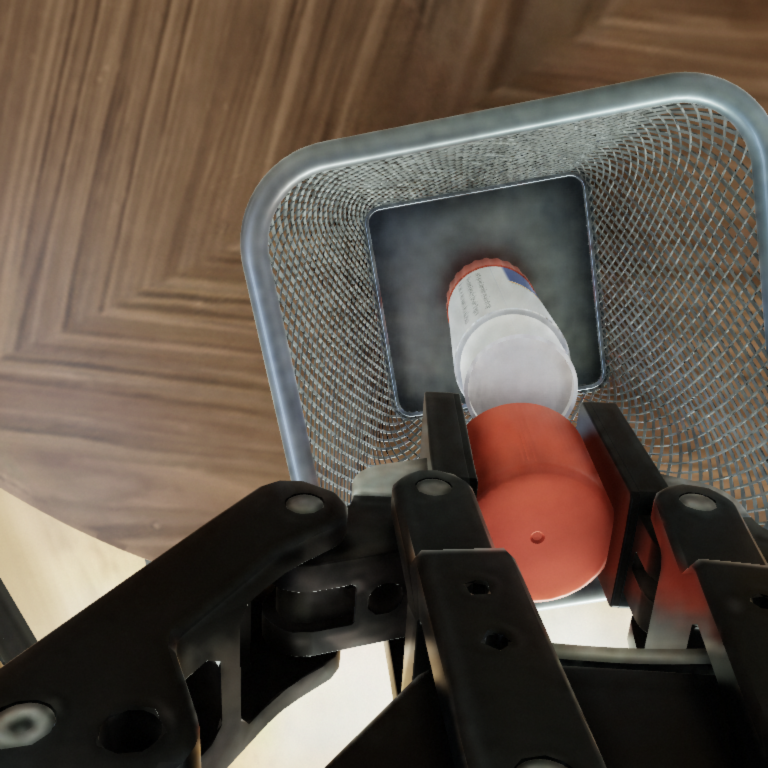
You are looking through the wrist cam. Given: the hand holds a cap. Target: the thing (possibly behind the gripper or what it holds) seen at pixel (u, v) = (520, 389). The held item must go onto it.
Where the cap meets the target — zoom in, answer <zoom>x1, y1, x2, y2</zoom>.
<zoom>290, 300, 690, 700</zoom>
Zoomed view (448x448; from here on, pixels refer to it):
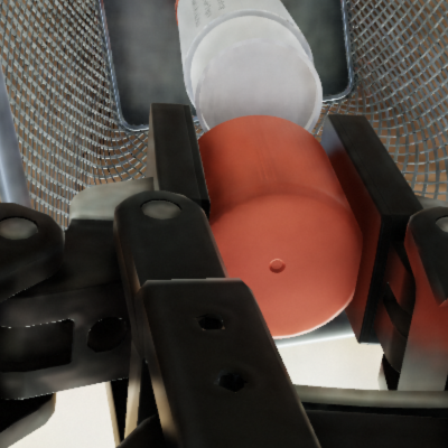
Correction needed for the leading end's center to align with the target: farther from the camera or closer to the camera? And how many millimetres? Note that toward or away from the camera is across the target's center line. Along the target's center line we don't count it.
10 mm closer
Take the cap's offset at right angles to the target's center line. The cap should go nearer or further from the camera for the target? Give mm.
Nearer, 10 mm.
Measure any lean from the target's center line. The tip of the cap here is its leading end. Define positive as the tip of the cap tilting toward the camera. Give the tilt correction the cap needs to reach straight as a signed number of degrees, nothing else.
-6
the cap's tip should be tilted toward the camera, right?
no
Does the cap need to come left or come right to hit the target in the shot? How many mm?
Right, 5 mm
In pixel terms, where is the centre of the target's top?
(258, 99)
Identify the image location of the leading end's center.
(254, 186)
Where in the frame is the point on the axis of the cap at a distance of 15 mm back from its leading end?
(266, 229)
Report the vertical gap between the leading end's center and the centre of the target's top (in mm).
14
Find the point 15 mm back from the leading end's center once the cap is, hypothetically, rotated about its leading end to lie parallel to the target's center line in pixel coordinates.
(263, 221)
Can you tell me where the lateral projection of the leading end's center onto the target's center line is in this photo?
(266, 122)
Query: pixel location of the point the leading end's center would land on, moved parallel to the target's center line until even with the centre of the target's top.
(246, 159)
